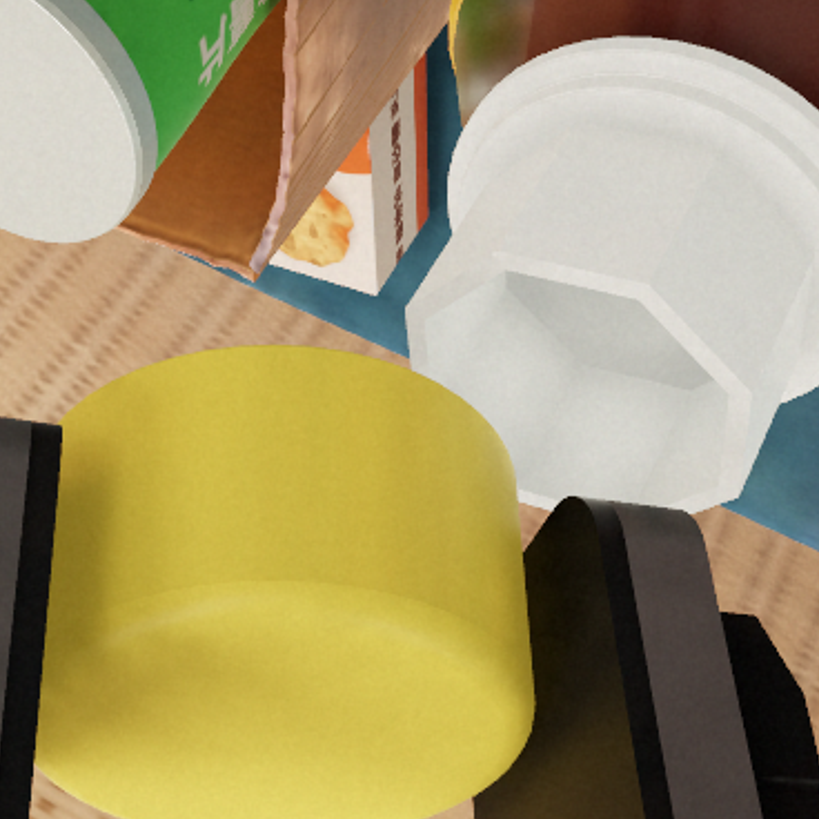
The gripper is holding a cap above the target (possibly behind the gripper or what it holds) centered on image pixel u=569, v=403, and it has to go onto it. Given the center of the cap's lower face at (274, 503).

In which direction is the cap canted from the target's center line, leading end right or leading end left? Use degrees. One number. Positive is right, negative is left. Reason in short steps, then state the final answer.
Leading end at (274, 503)
10 mm back along its center line: (274, 637)
If it were straight, that would be at (199, 620)
The difference has a component of 73.4 px right
At about 16.39 px/mm, that's 73.4 / 16.39 = 4.5 mm
Its rear end leans asin(4.5 / 10) = 27° that way, so its leading end points left
Answer: -27
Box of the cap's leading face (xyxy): [31, 343, 516, 626]
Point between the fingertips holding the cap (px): (287, 635)
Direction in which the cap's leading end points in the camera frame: [-0.01, -0.84, 0.55]
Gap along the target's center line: 16.7 mm
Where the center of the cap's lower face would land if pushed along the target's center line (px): (383, 333)
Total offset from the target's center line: 13.9 mm
